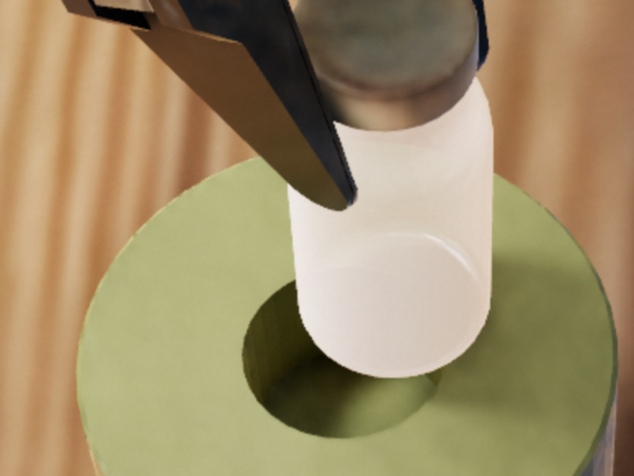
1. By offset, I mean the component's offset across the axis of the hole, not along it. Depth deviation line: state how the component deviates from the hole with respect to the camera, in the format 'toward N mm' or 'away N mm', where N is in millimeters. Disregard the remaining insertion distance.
away 4 mm

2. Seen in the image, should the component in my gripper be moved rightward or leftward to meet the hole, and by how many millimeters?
Leftward, 7 mm

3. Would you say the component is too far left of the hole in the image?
No

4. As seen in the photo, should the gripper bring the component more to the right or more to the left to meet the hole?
It should bring it more to the left.
